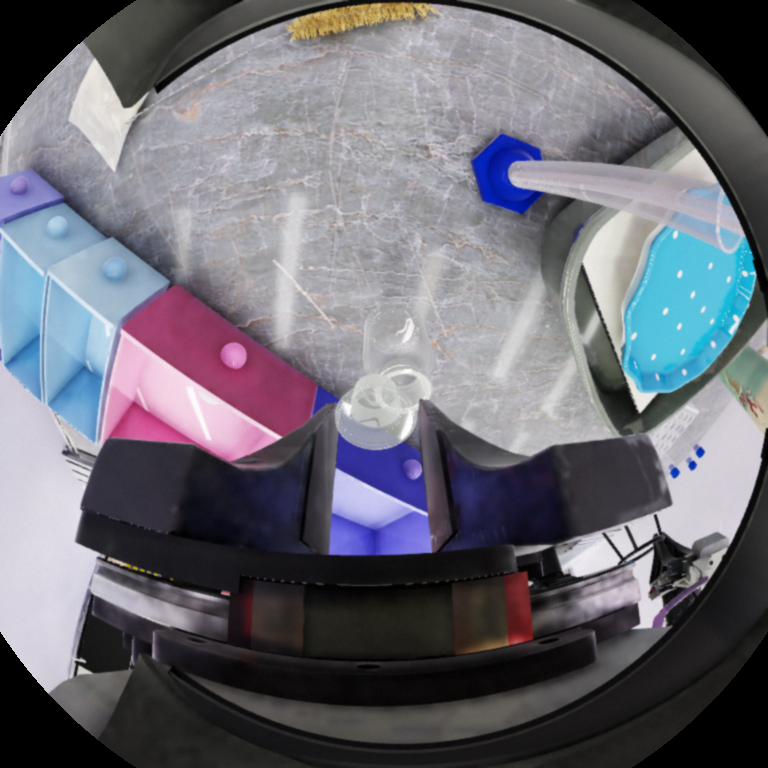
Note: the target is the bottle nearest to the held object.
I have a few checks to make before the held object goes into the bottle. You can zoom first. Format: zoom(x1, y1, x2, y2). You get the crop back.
zoom(320, 300, 490, 470)
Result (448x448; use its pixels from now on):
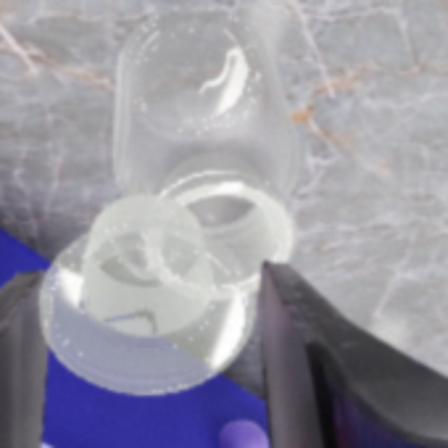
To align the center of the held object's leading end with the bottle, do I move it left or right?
Right
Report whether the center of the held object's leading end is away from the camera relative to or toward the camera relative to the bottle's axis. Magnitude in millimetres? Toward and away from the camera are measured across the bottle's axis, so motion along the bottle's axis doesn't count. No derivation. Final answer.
10.0 mm toward
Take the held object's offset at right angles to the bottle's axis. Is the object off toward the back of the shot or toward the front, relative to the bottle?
Toward the front
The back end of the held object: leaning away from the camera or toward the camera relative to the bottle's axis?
Toward
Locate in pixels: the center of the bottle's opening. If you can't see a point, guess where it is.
[220, 244]
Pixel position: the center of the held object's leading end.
[146, 242]
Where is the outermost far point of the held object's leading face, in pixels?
[151, 287]
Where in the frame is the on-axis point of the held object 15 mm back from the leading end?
[146, 289]
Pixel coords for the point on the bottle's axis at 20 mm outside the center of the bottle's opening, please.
[229, 308]
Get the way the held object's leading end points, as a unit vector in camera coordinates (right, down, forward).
[-0.03, -0.54, 0.84]
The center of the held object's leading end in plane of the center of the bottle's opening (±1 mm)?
No
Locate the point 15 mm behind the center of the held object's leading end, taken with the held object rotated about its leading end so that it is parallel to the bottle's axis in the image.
[148, 293]
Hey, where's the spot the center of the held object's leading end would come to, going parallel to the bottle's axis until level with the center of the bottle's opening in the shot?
[145, 213]
